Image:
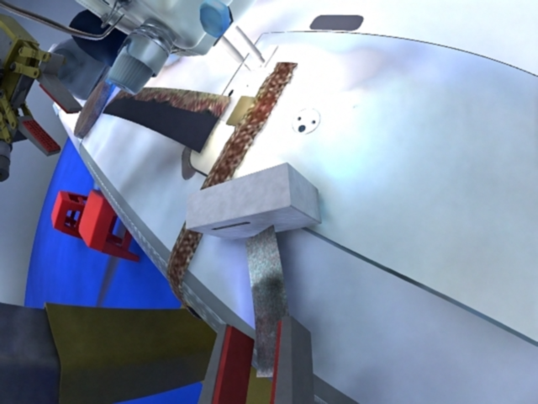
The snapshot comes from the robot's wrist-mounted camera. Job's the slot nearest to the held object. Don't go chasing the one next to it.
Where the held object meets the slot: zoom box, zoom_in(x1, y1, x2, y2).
zoom_in(150, 194, 360, 404)
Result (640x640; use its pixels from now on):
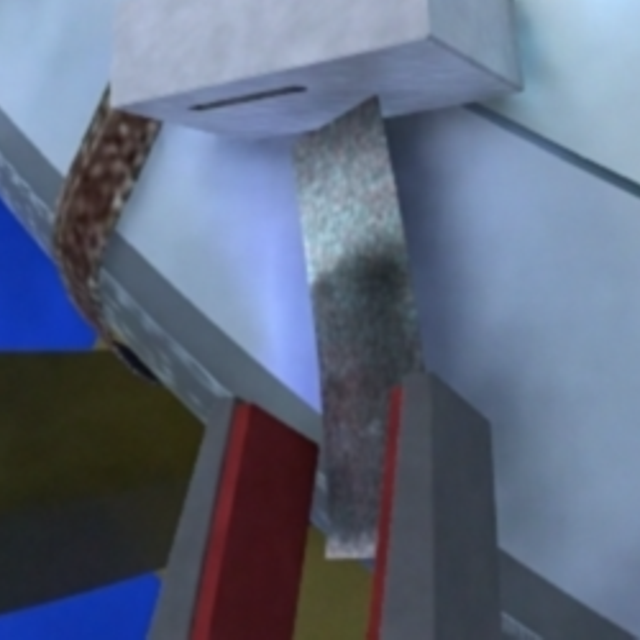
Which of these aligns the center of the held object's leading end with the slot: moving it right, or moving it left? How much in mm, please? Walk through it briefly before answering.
Leading end at [331, 121], slot at [244, 99]
Gap along the axis ≈ 4.0 mm
Pushed straight in, it lands at [331, 101]
Its miss has a component of 86.6 px right
Scale that way ≈ 4.98 px/mm
Offset = 86.6 / 4.98 = 17.4 mm
Answer: left, 17.4 mm
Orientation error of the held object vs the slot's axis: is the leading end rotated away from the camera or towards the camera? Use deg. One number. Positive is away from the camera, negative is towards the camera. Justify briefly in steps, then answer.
If it were straight, the held object would be seen about 77° from end-on
It's seen about 64° from end-on
Its back end leans 77 - 64 = 13° towards the camera, so its leading end points away from the camera
Answer: 13
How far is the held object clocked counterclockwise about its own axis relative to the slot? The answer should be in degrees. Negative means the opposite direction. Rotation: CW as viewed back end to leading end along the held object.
14
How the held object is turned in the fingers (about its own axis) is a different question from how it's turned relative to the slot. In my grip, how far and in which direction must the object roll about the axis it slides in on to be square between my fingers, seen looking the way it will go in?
16° clockwise
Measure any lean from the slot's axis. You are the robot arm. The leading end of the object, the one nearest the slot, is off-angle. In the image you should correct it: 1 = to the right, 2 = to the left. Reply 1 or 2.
1
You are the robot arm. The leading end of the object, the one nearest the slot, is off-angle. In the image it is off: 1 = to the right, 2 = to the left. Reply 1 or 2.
2
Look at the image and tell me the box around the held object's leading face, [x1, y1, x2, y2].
[290, 95, 377, 144]
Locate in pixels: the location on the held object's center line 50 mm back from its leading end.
[357, 368]
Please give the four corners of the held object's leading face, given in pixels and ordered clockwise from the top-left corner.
[290, 143], [373, 95], [377, 96], [294, 144]
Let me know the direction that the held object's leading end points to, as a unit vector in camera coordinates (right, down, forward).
[-0.11, -0.83, 0.54]
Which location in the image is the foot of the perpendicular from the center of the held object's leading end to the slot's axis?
[244, 119]
